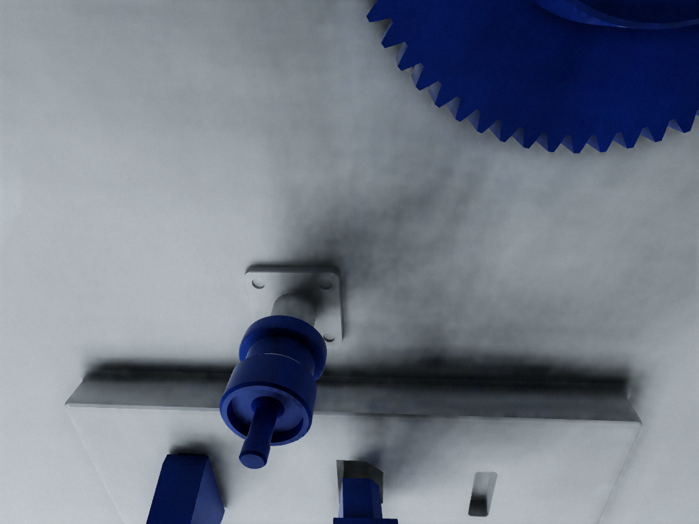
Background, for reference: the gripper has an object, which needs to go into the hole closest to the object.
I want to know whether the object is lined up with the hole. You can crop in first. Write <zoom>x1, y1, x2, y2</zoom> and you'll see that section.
<zoom>300, 424, 400, 524</zoom>
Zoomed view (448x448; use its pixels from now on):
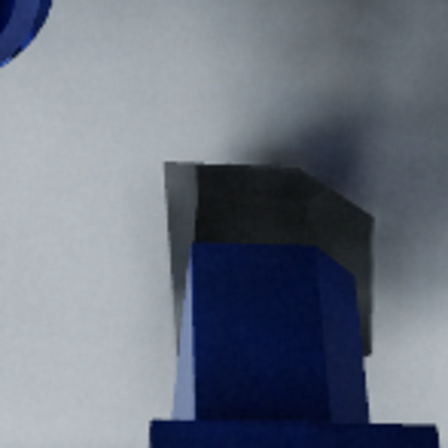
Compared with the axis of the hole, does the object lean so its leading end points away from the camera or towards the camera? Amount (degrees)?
away, 5°
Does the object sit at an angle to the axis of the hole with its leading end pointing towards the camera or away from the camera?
away
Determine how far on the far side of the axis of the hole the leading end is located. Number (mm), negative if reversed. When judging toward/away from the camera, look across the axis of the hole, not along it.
+0.6
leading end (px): (259, 360)
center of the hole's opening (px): (264, 282)
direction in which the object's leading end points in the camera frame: [-0.03, -0.43, 0.90]
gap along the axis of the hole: 3.7 mm
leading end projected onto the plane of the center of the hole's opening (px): (263, 289)
